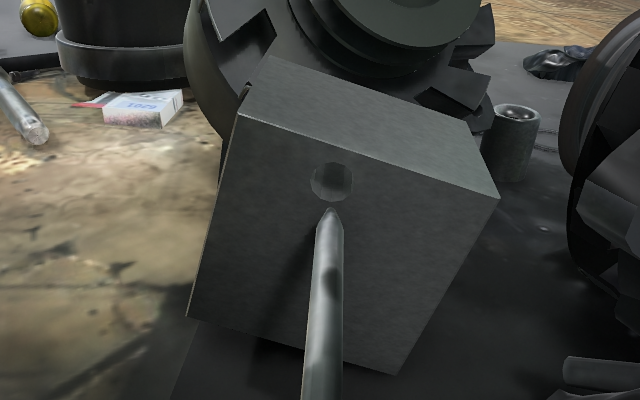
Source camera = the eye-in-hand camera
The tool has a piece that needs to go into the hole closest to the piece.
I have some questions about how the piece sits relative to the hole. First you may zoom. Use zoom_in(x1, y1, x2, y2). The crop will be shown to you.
zoom_in(240, 120, 430, 310)
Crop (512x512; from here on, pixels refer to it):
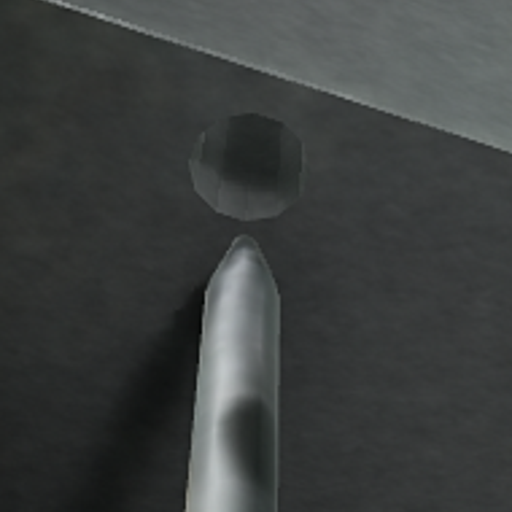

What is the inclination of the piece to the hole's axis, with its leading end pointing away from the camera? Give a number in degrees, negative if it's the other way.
+1

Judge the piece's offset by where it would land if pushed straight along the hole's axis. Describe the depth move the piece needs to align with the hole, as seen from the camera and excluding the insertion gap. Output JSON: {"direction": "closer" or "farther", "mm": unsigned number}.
{"direction": "closer", "mm": 5}

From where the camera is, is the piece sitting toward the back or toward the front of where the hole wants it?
back

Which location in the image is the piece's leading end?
[244, 244]

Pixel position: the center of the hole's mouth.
[249, 168]

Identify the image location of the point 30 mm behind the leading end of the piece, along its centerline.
[234, 452]

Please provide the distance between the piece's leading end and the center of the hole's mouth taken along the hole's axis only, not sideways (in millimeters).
6 mm

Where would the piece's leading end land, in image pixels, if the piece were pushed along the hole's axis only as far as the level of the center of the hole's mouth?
[247, 212]
